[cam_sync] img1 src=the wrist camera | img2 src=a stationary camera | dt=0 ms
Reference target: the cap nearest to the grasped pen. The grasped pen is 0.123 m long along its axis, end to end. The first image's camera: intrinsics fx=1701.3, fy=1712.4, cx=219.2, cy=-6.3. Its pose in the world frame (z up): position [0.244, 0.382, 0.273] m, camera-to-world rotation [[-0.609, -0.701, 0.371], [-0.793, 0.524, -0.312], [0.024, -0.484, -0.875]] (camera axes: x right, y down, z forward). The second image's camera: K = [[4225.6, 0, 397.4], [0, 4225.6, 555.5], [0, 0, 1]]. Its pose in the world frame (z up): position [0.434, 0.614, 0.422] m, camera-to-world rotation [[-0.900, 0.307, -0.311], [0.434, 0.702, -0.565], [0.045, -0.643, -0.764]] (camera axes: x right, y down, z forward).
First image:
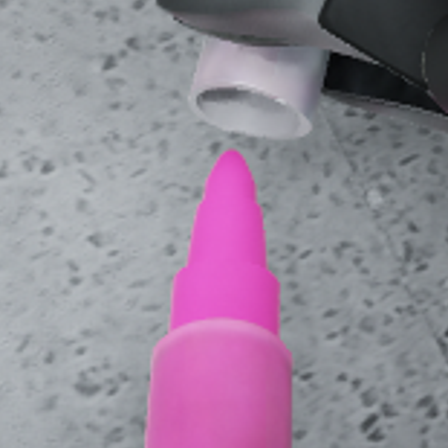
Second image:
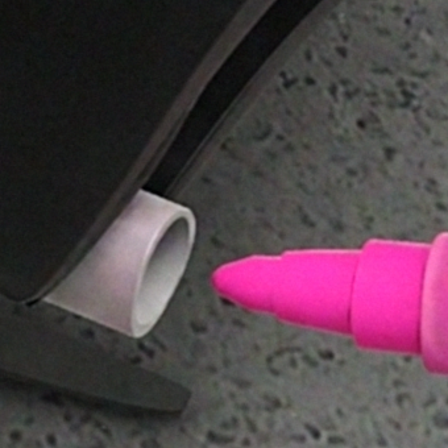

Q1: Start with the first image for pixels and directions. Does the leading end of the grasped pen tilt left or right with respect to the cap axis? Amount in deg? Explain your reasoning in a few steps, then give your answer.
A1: Leading end at (232,151)
30 mm back along its center line: (221,396)
If it were straight, that would be at (166,408)
The difference has a component of 49.2 px right
At about 9.52 px/mm, that's 49.2 / 9.52 = 5.2 mm
Its back end leans asin(5.2 / 30) = 10° that way, so its leading end points left
So: Left, 10°
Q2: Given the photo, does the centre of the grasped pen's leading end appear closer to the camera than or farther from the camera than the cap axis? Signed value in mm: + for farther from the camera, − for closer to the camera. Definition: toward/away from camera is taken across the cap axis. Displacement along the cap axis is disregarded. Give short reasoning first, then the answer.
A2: The first image: leading end at (232,151), cap at (247,112)
The second image: leading end at (212,279), cap at (162,270)
Let g be the gap along the axis, d the offset away from the first image's camera, and s the offset to the right in the first image
s ≈ -0.6 mm
In the first image it looks 4.8 mm out along the axis: 0.92 g + 0.38 d = 4.8
In the second image it looks -1.1 mm across the axis (down is positive): 0.69 d - 0.72 s = -1.1
Solving: g = 6.1 mm, d = -2.2 mm
So: -2.2
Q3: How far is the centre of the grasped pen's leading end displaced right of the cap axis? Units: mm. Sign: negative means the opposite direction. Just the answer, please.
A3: -0.6
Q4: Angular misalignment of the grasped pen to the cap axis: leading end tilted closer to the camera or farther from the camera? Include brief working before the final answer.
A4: If it were straight, the grasped pen would be seen about 69° from end-on
It's seen about 57° from end-on
Its back end leans 69 - 57 = 12° closer to the camera, so its leading end points farther from the camera
So: Farther
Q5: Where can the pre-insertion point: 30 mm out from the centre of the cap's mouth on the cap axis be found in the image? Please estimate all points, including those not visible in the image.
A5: (185,359)
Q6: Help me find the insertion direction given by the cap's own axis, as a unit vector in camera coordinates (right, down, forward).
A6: [0.24, -0.87, 0.44]
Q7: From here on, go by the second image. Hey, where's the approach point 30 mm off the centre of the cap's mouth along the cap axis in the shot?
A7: (413,373)
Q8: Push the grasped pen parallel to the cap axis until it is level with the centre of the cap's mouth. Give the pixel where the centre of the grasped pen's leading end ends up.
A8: (161,258)
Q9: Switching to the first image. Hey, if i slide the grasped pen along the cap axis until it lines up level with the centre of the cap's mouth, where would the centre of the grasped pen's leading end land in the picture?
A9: (244,103)
